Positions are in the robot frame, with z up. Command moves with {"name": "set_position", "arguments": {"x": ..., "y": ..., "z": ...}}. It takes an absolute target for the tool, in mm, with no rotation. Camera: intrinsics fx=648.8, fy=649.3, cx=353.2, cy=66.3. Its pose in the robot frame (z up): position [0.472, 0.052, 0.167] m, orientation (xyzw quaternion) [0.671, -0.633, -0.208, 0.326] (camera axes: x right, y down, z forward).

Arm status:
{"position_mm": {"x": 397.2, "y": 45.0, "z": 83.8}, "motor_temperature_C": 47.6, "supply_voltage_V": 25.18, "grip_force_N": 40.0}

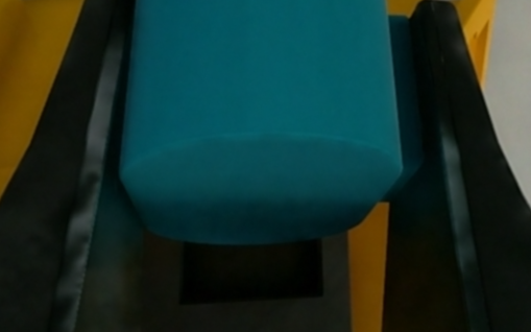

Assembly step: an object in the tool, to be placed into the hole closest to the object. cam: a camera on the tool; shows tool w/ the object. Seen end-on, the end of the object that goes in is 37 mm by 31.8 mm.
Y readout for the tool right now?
45.0 mm
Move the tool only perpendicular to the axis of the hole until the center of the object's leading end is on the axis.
{"name": "set_position", "arguments": {"x": 390.5, "y": 44.6, "z": 95.2}}
